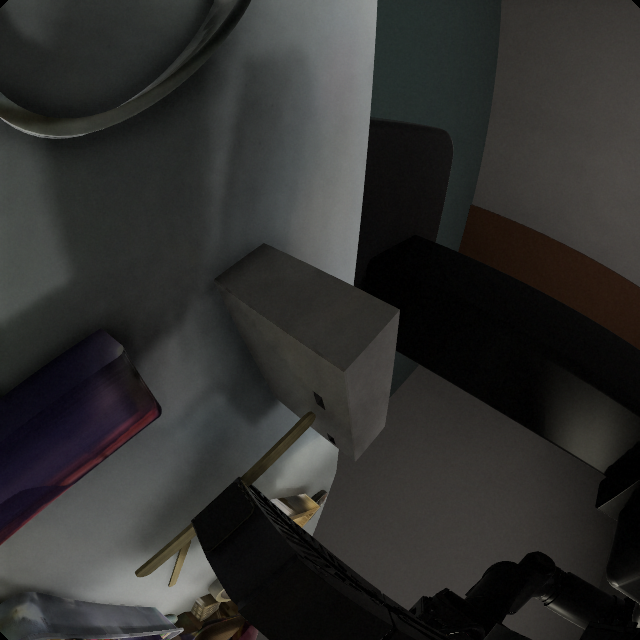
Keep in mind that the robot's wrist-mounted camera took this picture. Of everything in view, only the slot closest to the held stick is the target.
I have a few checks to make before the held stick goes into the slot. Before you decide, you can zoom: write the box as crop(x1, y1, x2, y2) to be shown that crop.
crop(250, 370, 350, 470)
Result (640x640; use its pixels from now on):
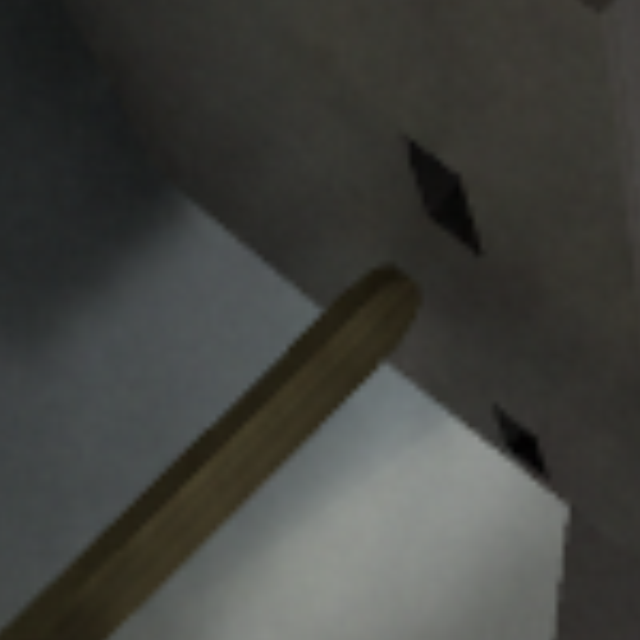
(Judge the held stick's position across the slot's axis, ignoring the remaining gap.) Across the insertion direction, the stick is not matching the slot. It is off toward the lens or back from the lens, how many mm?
Back from the lens, 5.3 mm.
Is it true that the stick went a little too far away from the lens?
Yes
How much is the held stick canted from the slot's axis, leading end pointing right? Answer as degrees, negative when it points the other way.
0
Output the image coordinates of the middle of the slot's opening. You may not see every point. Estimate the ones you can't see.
(443, 197)
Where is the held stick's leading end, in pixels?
(410, 280)
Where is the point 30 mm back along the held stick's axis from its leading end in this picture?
(90, 601)
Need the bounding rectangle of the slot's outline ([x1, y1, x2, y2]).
[399, 130, 484, 259]
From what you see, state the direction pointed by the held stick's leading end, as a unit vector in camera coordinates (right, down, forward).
[0.67, -0.62, 0.41]
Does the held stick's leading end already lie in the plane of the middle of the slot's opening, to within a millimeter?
No
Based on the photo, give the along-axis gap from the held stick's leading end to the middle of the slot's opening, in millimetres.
4.4 mm
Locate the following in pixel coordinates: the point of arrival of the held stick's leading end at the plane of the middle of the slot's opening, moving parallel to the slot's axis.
(454, 233)
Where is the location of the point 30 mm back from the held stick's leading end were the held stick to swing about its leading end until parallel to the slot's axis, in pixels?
(93, 604)
